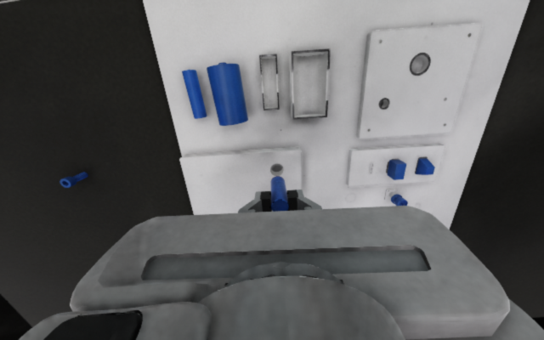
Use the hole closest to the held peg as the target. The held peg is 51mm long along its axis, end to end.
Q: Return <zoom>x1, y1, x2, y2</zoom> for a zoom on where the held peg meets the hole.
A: <zoom>220, 110, 320, 210</zoom>
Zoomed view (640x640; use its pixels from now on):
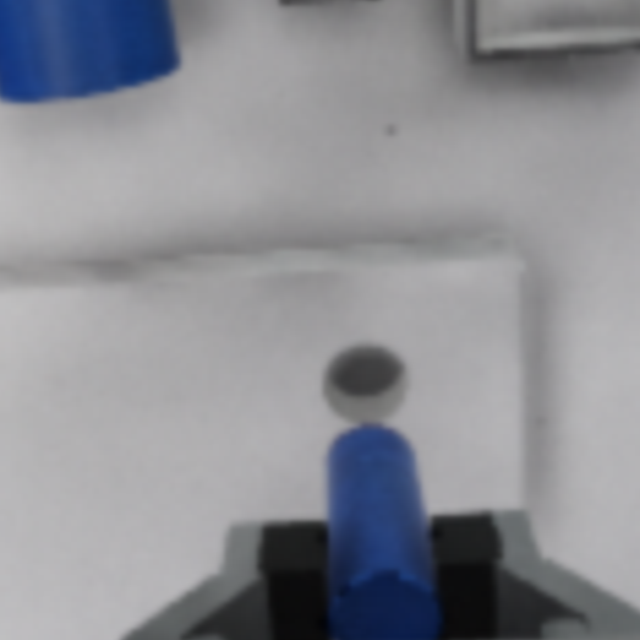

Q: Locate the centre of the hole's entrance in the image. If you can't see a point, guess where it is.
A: (365, 385)

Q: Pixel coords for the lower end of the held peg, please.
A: (370, 463)

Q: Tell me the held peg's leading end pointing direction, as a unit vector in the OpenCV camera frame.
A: [-0.01, -0.37, 0.93]

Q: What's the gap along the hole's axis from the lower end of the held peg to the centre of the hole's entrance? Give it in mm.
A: Hard to tell at this size: about 10 to 35 mm. A closer look would help.

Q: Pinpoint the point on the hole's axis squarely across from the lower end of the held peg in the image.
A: (371, 453)

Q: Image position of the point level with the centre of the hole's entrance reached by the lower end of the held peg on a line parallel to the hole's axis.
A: (364, 394)

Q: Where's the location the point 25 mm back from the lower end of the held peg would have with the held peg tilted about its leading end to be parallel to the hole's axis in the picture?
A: (376, 533)

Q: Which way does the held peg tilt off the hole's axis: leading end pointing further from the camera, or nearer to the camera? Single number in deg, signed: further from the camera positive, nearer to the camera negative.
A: 1

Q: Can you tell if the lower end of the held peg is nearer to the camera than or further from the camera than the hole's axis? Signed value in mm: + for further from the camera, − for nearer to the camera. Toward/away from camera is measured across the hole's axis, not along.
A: 2.1

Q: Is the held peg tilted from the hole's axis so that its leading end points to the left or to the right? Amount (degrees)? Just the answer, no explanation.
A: 0 degrees
